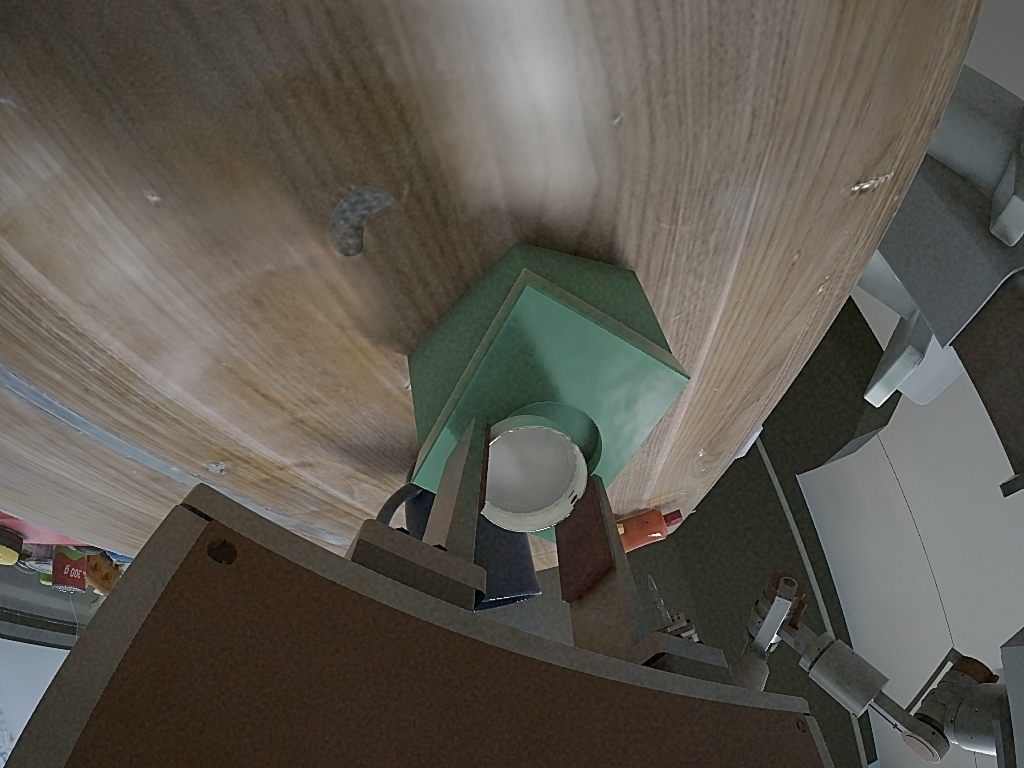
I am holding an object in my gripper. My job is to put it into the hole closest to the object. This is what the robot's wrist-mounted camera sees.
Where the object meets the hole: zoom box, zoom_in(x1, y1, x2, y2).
zoom_in(420, 340, 680, 600)
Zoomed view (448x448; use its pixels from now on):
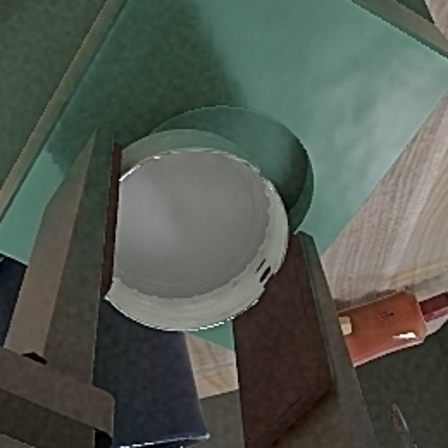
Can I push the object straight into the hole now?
No. Tilt the object's rear end 7.2° to the left and 9.9° further from the camera, pivoting on its leading end. Move the object 8.6 mm to the right. Then push it straight in.
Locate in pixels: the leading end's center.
[179, 216]
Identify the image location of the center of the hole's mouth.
[219, 191]
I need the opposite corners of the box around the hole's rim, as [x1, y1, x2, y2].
[123, 105, 313, 267]
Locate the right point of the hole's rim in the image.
[314, 182]
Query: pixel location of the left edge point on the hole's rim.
[123, 199]
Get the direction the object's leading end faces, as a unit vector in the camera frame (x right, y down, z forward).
[-0.11, -0.24, 0.96]
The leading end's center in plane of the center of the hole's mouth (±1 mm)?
no
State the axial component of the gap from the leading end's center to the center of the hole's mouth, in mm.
8.6
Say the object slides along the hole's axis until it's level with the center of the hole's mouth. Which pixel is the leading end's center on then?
[178, 193]
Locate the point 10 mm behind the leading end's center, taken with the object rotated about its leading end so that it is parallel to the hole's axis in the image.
[181, 244]
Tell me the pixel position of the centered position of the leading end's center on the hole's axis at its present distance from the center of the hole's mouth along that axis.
[221, 213]
